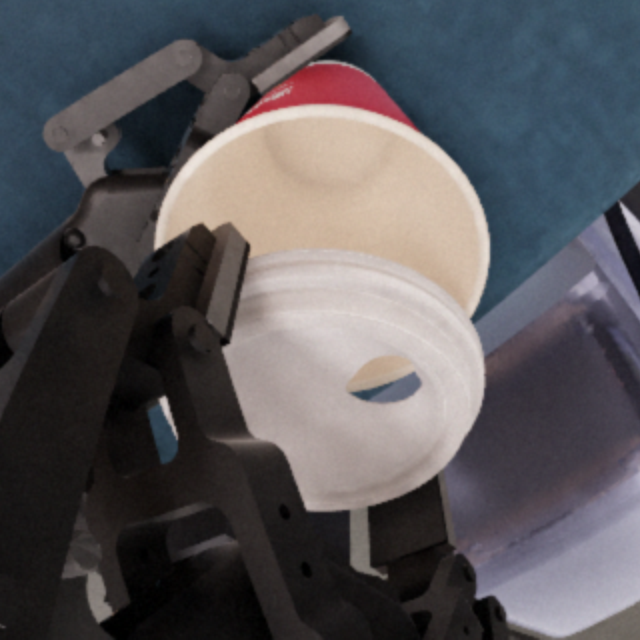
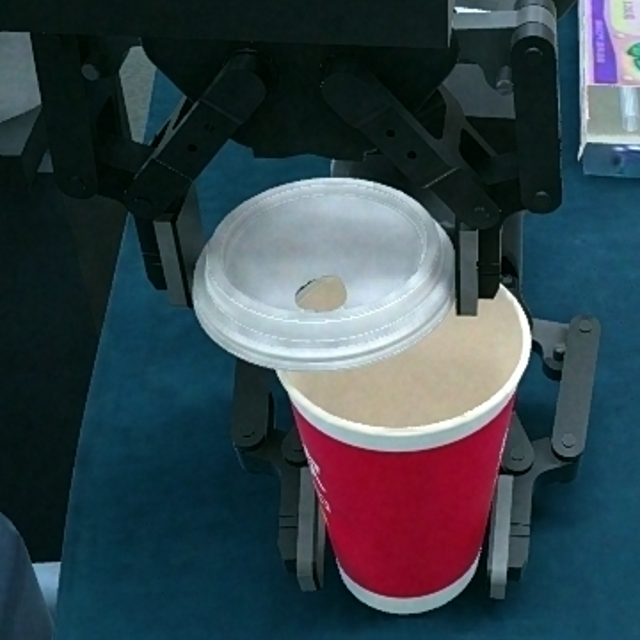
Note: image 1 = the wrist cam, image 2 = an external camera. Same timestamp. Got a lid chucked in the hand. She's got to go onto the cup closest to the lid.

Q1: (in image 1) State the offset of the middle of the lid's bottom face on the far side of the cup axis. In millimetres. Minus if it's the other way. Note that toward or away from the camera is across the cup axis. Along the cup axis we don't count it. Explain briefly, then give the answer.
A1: Image 1: leading end at (319, 387), cup at (321, 272)
Image 2: leading end at (328, 279), cup at (403, 334)
Let g be the gap along the axis, d the offset away from image 1's camera, and s the offset to the right in image 1
s ≈ 0.8 mm
In image 1 it looks 29.2 mm out along the axis: 0.53 g + 0.85 d = 29.2
In image 2 it looks -23.2 mm across the axis (right is positive): -0.73 d - 0.69 s = -23.2
Solving: g = 5.3 mm, d = 31.0 mm
Final answer: 31.0
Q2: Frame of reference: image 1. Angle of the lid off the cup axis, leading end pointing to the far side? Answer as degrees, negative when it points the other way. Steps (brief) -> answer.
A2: If it were straight, the lid would be seen about 43° from end-on
It's seen about 44° from end-on
Its tail end leans 44 - 43 = 1° to the far side, so its leading end points to the near side
Final answer: -1
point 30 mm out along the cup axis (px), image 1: (317, 356)
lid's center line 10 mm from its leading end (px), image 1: (318, 415)
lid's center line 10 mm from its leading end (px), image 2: (326, 255)
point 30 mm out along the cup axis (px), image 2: (401, 261)
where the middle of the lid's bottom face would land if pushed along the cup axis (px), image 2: (329, 291)
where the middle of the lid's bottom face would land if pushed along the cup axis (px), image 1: (320, 373)
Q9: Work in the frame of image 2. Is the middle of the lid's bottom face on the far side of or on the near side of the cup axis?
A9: far side
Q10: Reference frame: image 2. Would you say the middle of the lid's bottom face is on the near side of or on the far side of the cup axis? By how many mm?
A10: far side, 21.8 mm
